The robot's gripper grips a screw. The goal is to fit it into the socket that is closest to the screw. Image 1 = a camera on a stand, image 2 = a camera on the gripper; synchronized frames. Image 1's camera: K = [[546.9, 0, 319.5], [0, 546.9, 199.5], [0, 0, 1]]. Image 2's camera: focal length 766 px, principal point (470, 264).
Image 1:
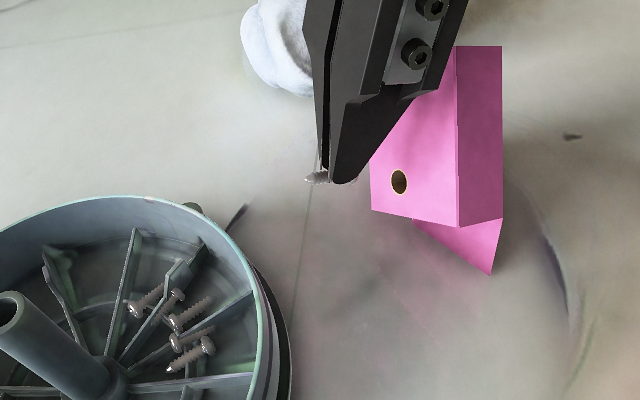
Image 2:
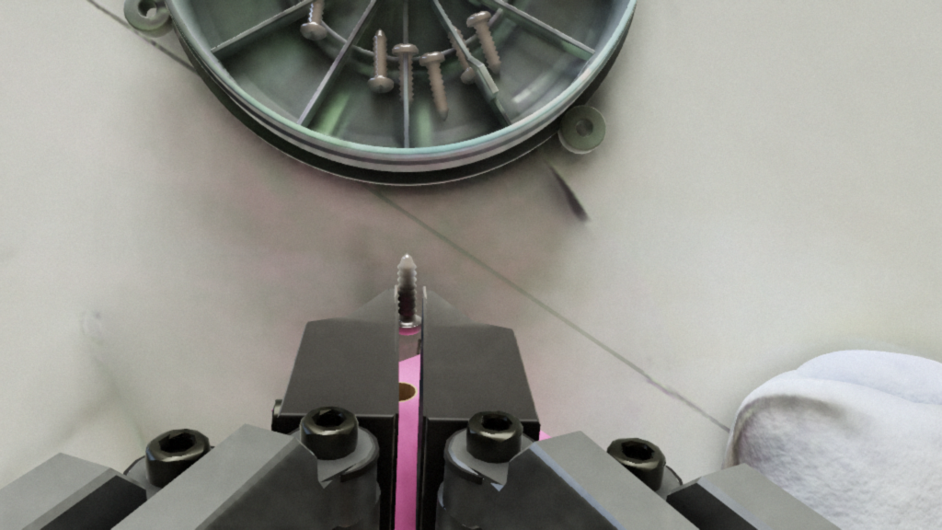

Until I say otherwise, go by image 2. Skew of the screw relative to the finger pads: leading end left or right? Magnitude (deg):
right, 3 deg
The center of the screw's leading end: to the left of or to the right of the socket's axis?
right
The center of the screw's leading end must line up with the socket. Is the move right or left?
left
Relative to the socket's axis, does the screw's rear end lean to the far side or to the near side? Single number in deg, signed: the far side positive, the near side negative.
0
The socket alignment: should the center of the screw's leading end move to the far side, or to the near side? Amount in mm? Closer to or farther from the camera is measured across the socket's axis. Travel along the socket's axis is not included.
far side, 4.1 mm
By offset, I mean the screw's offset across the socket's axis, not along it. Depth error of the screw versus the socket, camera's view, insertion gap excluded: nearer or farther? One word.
nearer
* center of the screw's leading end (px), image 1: (354, 172)
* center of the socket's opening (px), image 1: (398, 182)
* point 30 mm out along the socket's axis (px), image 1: (308, 196)
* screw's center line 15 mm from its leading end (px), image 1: (305, 179)
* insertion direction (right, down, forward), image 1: [0.85, -0.14, 0.51]
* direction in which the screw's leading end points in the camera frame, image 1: [0.85, -0.14, 0.50]
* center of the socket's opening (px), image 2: (398, 391)
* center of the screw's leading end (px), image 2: (407, 330)
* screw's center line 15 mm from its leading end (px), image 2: (406, 255)
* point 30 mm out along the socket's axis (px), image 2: (394, 251)
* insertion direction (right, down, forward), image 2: [-0.02, 0.92, 0.38]
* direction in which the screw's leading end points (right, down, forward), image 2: [-0.03, 0.93, 0.38]
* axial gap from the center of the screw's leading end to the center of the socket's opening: 15.7 mm
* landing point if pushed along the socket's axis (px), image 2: (408, 402)
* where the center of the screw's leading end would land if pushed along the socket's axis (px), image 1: (399, 166)
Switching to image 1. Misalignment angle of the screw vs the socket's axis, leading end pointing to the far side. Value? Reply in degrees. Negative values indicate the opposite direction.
-1
